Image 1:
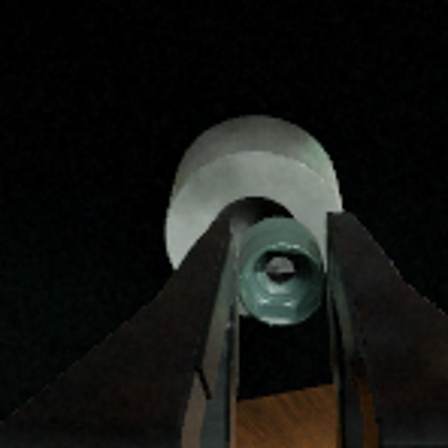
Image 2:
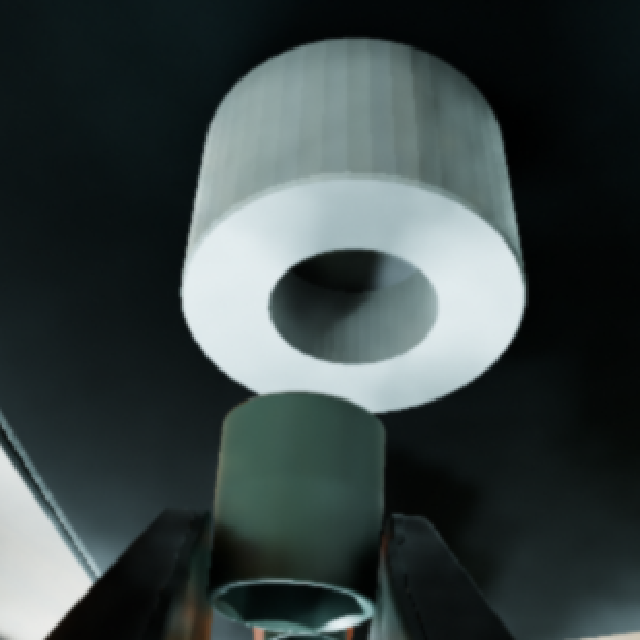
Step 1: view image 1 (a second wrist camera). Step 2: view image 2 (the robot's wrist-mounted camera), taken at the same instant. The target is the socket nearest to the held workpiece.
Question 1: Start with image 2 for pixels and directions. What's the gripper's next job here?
Swing the held workpiece's back end 9 degrees towards the camera, pivoting on its leading end. Shift the held workpiece 4.7 mm right and 2.1 mm towards the camera. Then slide it straight in.
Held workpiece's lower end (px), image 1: (278, 256)
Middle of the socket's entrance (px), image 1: (255, 237)
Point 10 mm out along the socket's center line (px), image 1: (254, 258)
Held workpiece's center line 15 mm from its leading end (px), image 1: (281, 279)
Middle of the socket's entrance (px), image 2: (353, 310)
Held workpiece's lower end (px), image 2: (304, 427)
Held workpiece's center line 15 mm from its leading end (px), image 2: (294, 568)
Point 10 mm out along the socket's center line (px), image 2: (353, 382)
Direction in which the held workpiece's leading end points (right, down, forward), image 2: [0.08, -0.72, 0.69]
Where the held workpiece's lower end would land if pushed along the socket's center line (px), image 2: (309, 322)
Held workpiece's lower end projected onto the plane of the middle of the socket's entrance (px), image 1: (277, 227)
